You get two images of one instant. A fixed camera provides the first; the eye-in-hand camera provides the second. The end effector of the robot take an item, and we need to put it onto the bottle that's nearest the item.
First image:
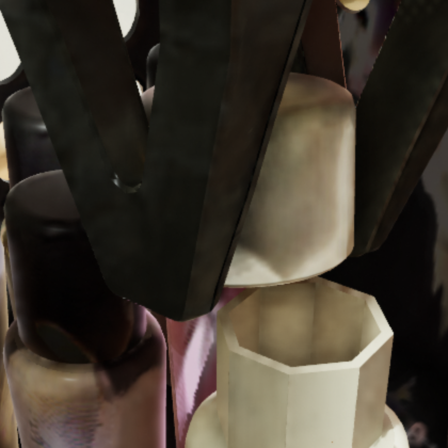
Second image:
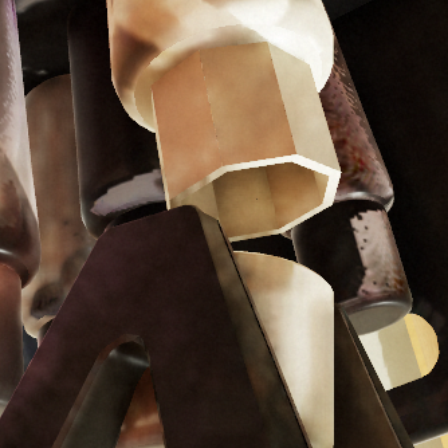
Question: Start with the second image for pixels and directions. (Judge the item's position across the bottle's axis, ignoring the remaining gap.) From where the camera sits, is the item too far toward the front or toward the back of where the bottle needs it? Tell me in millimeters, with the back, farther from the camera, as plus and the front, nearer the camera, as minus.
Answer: +6 mm
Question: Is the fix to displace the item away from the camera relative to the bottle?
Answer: No
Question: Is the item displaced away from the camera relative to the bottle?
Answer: Yes
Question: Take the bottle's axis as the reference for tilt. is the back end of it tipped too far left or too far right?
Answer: left
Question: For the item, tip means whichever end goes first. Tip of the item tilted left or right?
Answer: Right
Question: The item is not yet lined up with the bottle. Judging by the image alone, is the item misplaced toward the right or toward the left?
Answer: Toward the left
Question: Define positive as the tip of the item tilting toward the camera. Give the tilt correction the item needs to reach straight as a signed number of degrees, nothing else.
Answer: 3
